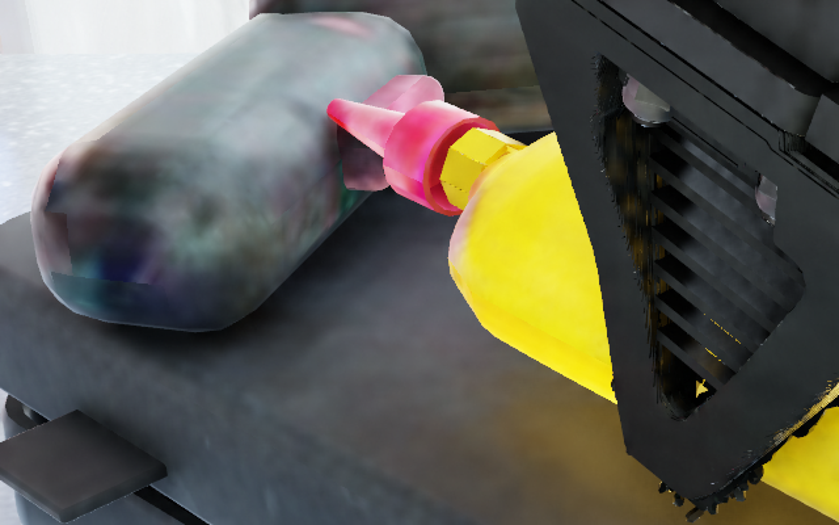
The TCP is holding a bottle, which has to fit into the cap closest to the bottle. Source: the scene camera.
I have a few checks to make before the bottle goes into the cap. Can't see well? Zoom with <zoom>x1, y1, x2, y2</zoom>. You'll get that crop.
<zoom>380, 30, 630, 280</zoom>
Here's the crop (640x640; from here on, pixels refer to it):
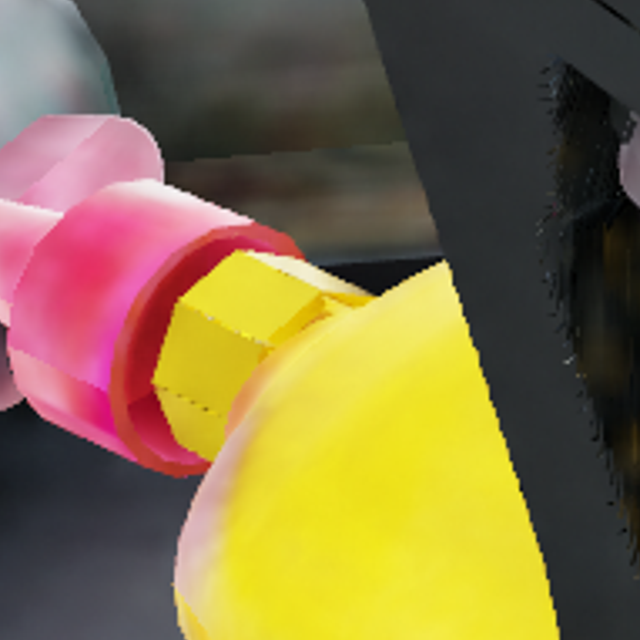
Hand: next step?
It's lined up and straight, so push it straight in.
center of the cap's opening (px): (213, 350)
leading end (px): (236, 351)
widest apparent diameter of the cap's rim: 237 px
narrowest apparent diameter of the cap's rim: 165 px
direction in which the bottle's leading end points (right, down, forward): [-0.63, -0.35, 0.69]
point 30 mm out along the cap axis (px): (504, 493)
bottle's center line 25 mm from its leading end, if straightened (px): (479, 470)
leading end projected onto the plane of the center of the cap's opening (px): (216, 341)
